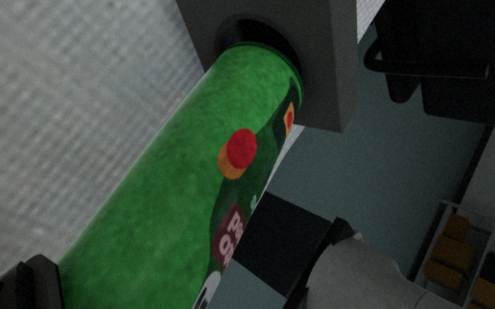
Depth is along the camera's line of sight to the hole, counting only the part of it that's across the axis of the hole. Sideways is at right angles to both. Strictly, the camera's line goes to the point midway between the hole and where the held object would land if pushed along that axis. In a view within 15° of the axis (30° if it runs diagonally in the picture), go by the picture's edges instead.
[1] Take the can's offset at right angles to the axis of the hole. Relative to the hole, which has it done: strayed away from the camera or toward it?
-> away
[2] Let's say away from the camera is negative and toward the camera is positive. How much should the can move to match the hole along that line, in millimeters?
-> +2.5 mm
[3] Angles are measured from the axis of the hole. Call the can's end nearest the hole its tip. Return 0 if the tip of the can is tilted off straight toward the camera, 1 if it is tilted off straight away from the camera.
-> 1
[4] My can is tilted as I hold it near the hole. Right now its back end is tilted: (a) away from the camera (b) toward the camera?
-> b
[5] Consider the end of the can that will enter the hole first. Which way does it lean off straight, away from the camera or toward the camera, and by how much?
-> Away from the camera, 8°
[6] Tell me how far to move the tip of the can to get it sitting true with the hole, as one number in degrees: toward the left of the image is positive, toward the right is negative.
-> -4°
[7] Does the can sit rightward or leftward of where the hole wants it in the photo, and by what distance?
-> Rightward, 9.5 mm
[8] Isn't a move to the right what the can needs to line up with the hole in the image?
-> No
